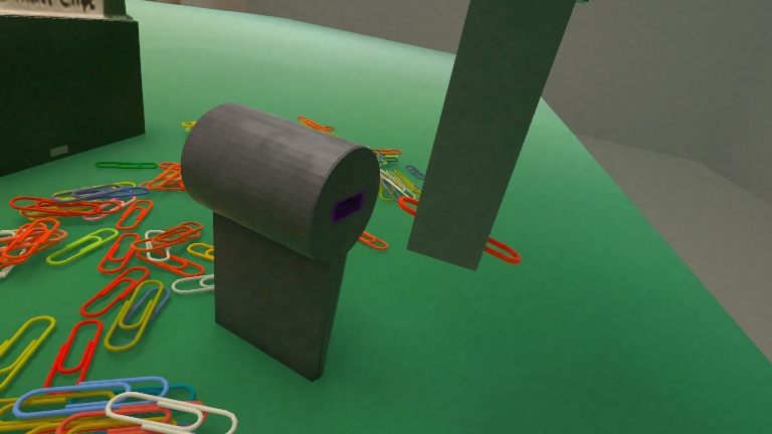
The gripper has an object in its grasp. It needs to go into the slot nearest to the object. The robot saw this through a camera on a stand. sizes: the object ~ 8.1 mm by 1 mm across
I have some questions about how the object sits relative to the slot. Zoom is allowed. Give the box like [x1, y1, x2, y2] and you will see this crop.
[300, 0, 590, 290]
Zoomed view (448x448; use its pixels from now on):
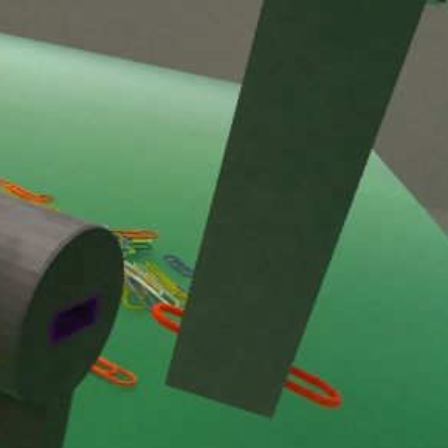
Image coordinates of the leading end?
(151, 307)
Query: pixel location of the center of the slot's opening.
(75, 318)
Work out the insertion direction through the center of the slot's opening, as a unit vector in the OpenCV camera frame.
[-0.86, -0.35, 0.37]
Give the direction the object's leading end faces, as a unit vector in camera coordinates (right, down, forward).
[-0.89, -0.44, 0.06]
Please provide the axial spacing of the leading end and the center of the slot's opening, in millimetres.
13.6 mm
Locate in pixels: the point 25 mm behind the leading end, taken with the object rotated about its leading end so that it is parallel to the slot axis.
(334, 377)
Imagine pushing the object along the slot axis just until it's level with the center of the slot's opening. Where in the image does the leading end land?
(66, 274)
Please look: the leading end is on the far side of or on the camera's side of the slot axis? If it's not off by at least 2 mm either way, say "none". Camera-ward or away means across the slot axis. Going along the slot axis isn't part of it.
camera's side
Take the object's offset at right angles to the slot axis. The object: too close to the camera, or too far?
Too close
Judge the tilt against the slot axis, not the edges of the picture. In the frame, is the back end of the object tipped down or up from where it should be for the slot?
down
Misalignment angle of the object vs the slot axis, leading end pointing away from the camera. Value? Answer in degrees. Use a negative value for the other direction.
-18
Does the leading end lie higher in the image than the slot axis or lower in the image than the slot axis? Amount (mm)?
higher, 5.5 mm
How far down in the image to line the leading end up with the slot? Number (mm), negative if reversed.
5.5
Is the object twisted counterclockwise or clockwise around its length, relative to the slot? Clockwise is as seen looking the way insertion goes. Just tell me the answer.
clockwise
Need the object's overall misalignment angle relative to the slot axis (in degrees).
19°
